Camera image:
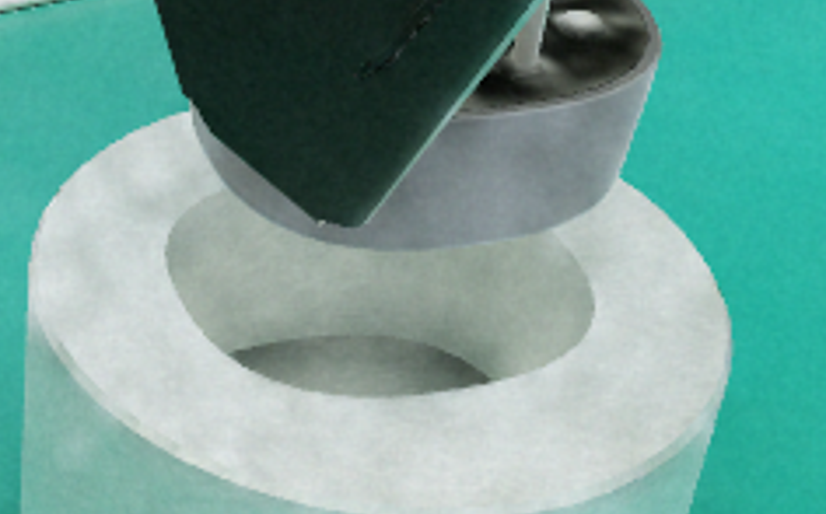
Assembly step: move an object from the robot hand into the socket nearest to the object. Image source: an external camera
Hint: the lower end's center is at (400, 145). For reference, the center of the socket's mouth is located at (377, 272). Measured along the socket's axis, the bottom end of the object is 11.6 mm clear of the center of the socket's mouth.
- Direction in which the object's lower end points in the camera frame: [-0.05, 0.80, 0.59]
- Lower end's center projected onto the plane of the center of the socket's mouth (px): (376, 291)
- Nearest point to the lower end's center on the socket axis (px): (401, 127)
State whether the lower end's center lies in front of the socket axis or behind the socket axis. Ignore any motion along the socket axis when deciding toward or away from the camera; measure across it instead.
In front
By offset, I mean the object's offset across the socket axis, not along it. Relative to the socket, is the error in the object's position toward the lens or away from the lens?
Toward the lens
